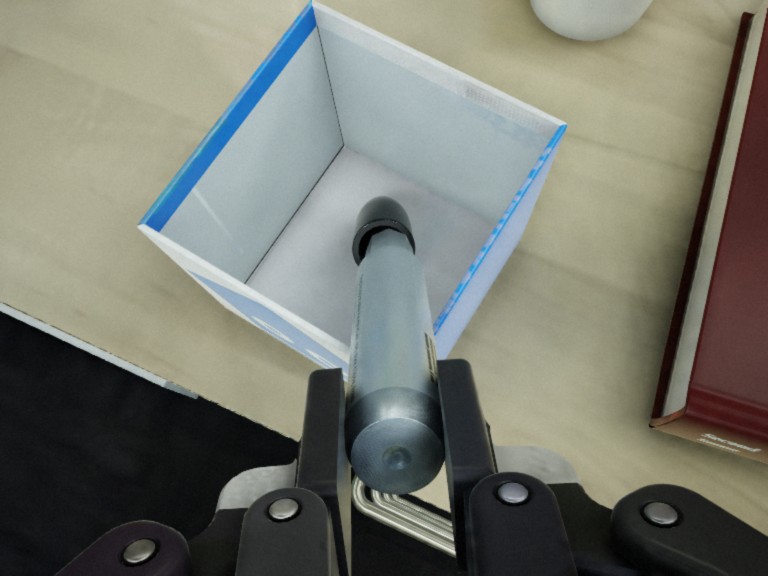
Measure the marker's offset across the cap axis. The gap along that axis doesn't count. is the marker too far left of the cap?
no
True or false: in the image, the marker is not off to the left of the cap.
True
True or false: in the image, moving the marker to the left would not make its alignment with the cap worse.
True
